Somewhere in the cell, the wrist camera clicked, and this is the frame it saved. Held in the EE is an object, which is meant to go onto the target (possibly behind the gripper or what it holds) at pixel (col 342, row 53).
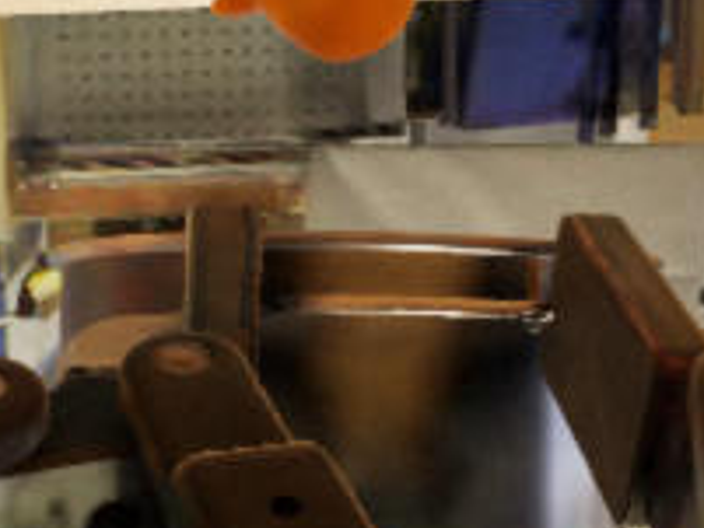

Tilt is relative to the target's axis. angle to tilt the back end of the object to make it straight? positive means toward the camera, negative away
-11°
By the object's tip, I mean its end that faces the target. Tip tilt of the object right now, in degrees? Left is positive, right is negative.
-2°
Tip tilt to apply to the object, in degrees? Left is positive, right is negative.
+2°
